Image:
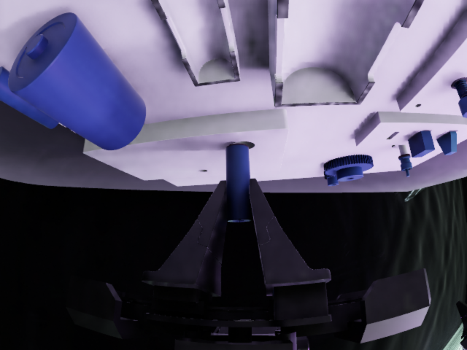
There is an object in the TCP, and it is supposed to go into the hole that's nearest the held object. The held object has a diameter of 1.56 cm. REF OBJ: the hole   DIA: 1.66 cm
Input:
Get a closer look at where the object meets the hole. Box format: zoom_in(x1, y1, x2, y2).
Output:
zoom_in(170, 120, 300, 250)
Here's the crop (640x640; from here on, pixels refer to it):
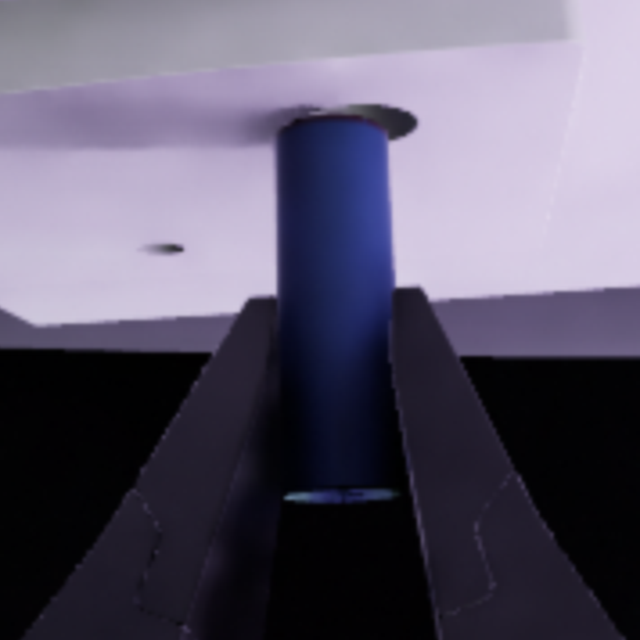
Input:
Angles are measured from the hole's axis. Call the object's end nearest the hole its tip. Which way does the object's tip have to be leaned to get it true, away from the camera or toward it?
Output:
Toward
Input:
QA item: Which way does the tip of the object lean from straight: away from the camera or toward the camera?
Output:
The tip leans 4° away from the camera.
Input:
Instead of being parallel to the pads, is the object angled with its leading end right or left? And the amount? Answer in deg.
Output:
0°
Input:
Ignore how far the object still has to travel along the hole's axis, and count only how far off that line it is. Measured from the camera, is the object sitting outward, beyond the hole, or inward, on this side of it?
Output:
Inward
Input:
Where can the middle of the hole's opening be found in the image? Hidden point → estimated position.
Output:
[357, 127]
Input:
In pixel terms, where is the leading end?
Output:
[330, 135]
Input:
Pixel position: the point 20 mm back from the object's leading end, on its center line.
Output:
[335, 274]
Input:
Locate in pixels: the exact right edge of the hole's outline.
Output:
[417, 124]
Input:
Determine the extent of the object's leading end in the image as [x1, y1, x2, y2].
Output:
[274, 111, 387, 156]
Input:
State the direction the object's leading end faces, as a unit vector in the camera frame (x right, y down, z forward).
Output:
[-0.03, -0.96, 0.29]
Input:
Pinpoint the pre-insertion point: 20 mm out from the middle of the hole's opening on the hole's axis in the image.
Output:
[364, 266]
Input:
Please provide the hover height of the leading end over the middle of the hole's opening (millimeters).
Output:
2
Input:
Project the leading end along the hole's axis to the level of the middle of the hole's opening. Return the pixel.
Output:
[330, 121]
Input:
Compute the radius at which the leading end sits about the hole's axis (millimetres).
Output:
5
